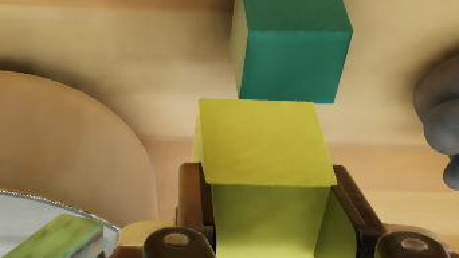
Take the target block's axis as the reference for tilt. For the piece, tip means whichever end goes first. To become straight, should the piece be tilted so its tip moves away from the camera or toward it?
It should be tilted so its tip moves toward the camera.

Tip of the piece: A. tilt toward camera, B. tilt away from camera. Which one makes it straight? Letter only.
A

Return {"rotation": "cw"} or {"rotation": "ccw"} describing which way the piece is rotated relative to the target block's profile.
{"rotation": "cw"}

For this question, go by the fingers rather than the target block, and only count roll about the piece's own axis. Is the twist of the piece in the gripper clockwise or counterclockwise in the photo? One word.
clockwise

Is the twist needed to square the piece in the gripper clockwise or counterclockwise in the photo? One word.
counterclockwise

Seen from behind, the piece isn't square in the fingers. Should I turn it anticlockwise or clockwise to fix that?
anticlockwise

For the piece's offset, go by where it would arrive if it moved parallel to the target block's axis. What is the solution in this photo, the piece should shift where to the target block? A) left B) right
B

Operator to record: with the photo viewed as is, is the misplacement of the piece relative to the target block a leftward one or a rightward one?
Leftward

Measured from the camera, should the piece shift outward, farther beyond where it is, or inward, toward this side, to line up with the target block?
Outward
